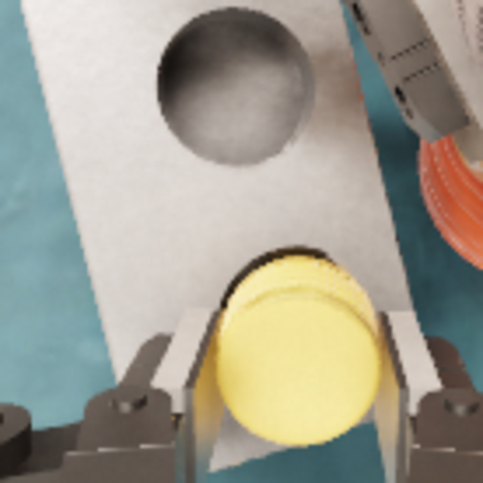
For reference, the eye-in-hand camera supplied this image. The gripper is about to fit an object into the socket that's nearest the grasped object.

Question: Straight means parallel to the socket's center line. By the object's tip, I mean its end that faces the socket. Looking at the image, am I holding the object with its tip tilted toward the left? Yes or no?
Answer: No
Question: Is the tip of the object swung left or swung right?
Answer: It's swung right.
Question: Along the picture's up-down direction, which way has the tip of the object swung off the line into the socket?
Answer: Upward
